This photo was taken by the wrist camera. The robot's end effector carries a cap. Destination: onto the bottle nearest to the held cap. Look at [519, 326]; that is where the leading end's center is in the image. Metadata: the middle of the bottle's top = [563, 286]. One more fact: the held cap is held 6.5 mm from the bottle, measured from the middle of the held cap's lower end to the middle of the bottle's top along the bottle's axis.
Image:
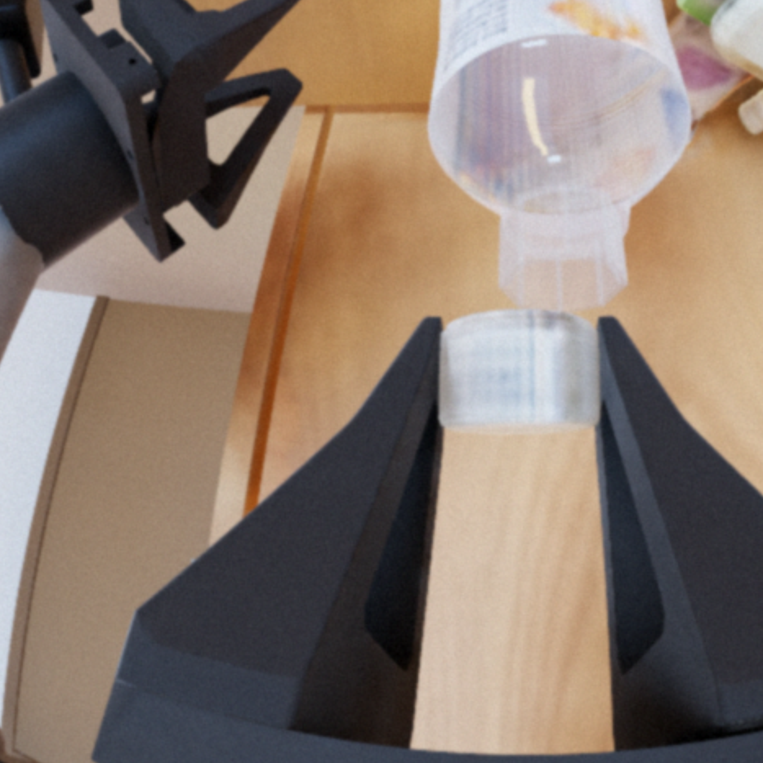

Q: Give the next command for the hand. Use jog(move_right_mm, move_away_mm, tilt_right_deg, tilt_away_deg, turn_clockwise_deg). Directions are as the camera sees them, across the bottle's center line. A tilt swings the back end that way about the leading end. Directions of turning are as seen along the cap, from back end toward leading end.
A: jog(8.3, -3.3, 0, -11, 0)
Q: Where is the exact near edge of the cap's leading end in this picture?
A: [516, 307]
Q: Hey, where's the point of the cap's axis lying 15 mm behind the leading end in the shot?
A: [519, 406]
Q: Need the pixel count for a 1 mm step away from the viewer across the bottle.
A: 2.5
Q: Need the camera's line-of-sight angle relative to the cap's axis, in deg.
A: 76 degrees
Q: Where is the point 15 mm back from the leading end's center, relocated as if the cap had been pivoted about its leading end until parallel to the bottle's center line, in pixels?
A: [518, 403]
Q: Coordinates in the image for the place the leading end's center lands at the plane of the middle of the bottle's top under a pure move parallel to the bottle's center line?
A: [519, 296]
